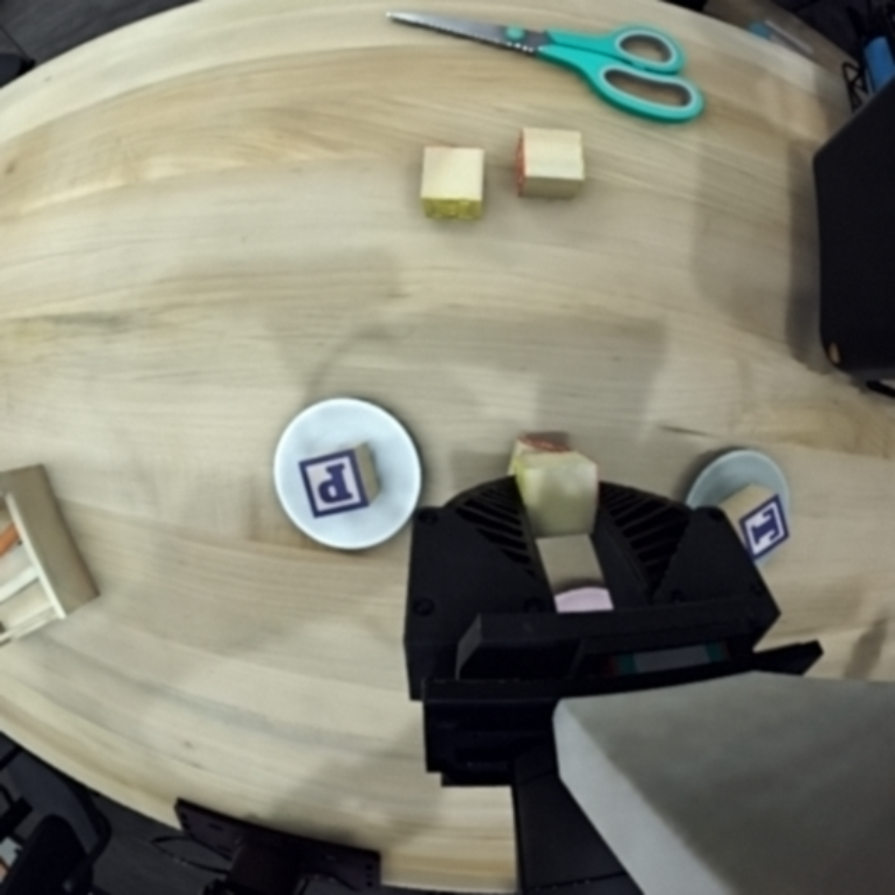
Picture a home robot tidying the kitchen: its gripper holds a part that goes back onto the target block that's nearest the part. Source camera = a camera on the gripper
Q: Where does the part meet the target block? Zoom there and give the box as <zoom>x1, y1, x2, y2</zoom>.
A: <zoom>470, 430, 610, 570</zoom>
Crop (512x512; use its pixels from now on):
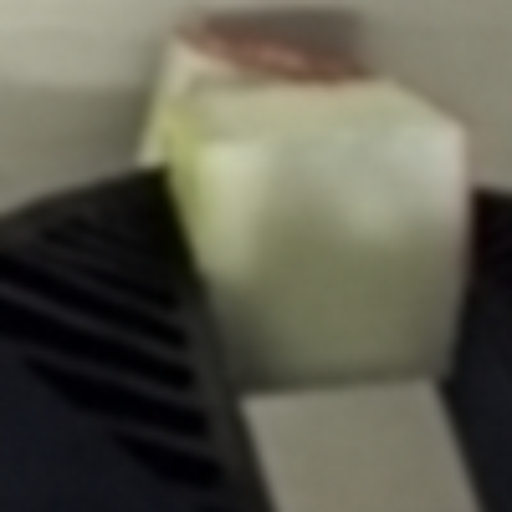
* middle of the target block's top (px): x=276, y=185
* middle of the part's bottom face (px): x=281, y=201
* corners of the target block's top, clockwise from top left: x=195, y=47, x=411, y=97, x=352, y=317, x=138, y=272
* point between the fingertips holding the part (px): x=302, y=174
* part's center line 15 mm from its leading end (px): x=309, y=232
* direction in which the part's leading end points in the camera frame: [-0.01, -0.17, 0.99]
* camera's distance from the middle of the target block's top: 22.1 cm
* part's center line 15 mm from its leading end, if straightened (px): x=303, y=227
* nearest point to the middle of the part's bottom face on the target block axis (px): x=287, y=199
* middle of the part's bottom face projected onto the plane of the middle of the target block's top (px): x=270, y=186

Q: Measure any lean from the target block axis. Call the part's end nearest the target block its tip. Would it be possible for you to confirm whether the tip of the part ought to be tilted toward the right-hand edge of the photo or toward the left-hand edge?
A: It ought to be tilted toward the right-hand edge.

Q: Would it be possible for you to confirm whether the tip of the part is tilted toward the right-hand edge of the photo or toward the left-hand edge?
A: It is tilted toward the left-hand edge.

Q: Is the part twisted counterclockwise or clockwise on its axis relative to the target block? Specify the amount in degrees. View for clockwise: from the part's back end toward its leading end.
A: counterclockwise, 16.3°

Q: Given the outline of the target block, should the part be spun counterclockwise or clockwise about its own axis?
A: clockwise

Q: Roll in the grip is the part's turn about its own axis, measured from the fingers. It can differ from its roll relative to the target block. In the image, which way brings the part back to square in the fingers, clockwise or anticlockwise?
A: clockwise

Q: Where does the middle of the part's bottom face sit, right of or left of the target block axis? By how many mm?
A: left, 0.7 mm
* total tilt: 3.6°
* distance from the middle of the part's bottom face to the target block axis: 0.8 mm
